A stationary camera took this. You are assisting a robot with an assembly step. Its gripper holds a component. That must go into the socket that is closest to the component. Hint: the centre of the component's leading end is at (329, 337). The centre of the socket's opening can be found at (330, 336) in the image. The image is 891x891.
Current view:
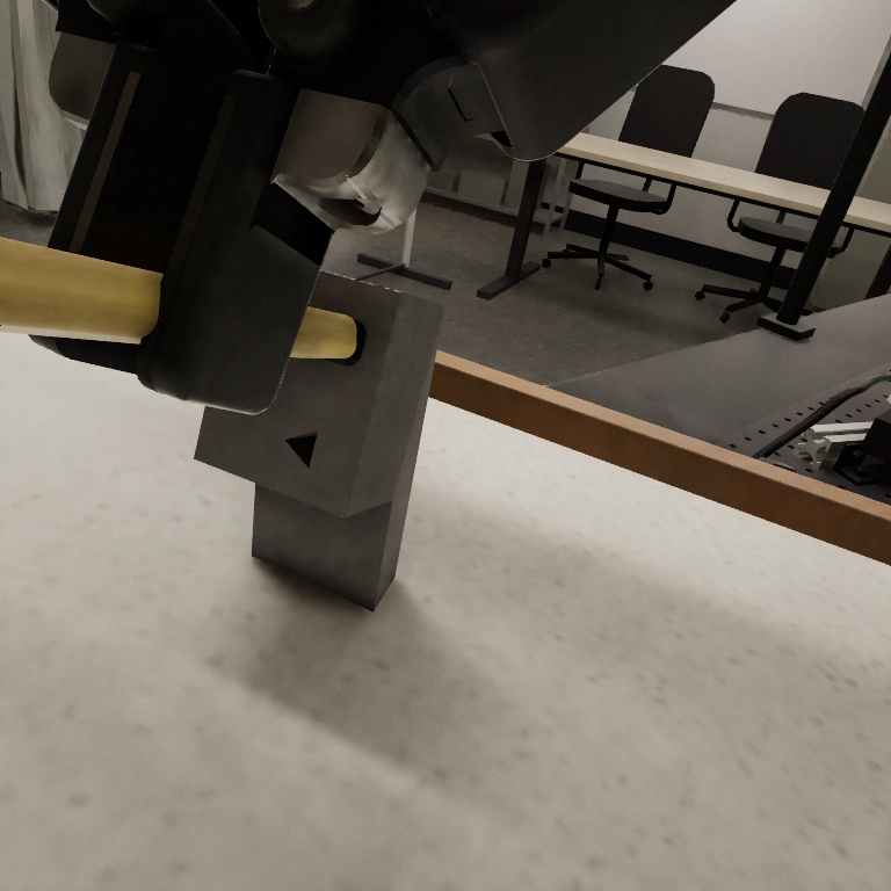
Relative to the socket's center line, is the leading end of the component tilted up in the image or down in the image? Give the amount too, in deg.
0°
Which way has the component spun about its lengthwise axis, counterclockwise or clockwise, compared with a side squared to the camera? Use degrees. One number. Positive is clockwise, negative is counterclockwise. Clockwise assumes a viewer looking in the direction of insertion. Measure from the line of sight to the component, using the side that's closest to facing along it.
-8
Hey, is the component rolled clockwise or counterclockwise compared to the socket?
counterclockwise
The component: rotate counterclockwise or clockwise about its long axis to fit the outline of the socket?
clockwise
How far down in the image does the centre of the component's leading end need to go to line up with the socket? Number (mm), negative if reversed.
0
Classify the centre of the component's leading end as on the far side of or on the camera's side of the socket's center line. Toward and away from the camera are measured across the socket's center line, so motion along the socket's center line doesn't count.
camera's side
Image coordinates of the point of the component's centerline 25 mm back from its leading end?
(251, 325)
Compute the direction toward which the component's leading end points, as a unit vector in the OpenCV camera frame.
[0.32, -0.07, 0.94]
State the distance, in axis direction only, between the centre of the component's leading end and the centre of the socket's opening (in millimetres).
5
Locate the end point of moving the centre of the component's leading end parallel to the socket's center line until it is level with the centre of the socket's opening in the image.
(341, 339)
